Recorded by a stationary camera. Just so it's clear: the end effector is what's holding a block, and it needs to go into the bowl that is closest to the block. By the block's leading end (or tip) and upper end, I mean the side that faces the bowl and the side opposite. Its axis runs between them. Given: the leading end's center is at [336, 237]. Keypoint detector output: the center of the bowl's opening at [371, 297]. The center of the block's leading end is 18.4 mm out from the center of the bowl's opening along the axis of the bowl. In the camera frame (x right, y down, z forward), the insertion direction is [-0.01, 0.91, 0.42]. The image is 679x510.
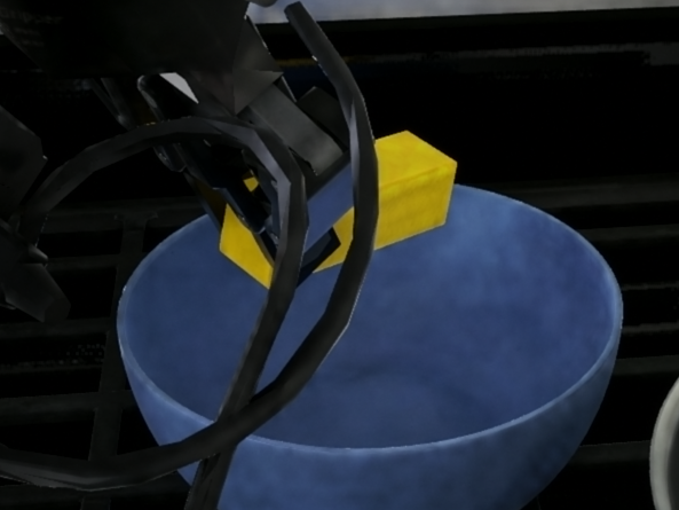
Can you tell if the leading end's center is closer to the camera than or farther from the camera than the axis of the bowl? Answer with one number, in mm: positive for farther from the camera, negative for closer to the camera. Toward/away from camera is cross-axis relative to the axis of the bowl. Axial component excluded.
+9
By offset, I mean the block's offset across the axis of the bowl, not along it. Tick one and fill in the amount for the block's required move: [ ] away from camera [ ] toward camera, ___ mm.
Toward camera, 9 mm
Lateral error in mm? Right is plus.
-12 mm
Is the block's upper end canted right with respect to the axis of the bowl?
Yes
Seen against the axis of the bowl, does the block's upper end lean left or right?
Right
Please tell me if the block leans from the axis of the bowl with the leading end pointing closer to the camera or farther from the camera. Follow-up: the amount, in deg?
Farther, 1°
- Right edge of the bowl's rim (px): [612, 289]
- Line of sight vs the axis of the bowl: 57°
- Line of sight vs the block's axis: 59°
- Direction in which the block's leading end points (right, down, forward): [-0.18, 0.89, 0.42]
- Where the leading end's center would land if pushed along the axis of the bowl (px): [337, 283]
